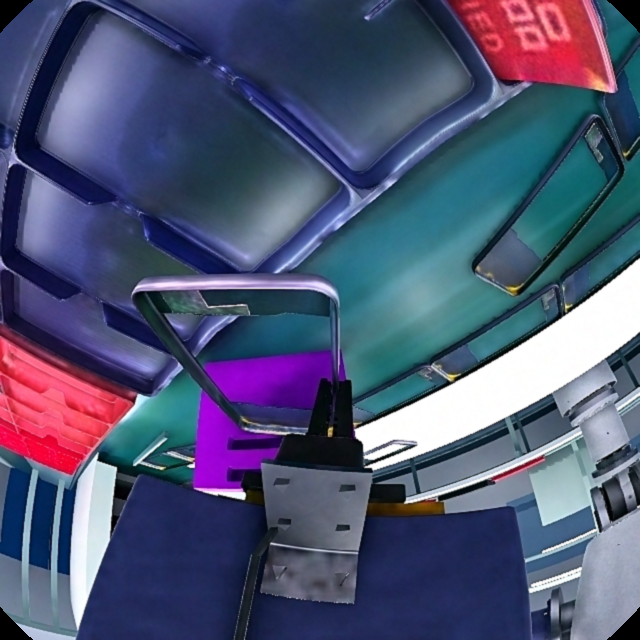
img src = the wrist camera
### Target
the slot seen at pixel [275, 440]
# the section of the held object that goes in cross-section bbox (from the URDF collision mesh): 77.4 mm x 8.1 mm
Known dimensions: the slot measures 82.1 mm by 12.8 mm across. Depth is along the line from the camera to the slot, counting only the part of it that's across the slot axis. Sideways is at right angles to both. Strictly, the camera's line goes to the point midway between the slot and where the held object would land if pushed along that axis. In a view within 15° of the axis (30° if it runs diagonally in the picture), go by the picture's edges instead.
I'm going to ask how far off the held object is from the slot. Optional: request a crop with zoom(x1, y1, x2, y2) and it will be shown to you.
zoom(170, 150, 480, 460)
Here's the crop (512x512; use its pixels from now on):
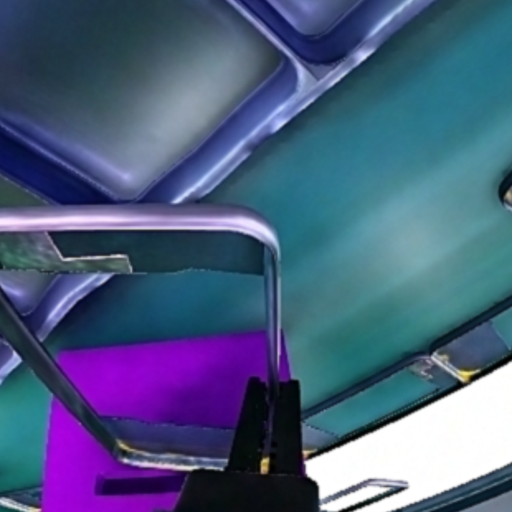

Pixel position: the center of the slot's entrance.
(174, 479)

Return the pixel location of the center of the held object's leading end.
(197, 464)

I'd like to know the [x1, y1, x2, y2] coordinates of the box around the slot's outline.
[94, 460, 258, 495]

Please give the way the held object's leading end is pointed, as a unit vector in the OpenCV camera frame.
[0.05, 0.60, 0.79]

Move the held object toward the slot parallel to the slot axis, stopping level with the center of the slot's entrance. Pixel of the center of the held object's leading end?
(198, 468)

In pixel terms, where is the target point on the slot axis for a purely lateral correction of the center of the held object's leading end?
(172, 476)

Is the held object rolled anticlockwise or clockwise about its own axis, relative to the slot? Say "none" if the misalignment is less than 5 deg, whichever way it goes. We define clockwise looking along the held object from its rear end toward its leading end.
Clockwise

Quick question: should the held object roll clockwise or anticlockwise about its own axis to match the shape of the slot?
Anticlockwise

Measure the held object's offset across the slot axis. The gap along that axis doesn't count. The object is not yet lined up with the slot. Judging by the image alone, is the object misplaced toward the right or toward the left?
Toward the right

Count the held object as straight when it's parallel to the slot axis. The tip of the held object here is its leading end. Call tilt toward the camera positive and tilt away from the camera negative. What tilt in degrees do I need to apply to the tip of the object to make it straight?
+3°

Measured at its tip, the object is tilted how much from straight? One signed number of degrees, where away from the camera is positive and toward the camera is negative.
+3°

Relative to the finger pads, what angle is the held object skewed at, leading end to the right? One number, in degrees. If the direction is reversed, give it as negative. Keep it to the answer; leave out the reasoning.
0
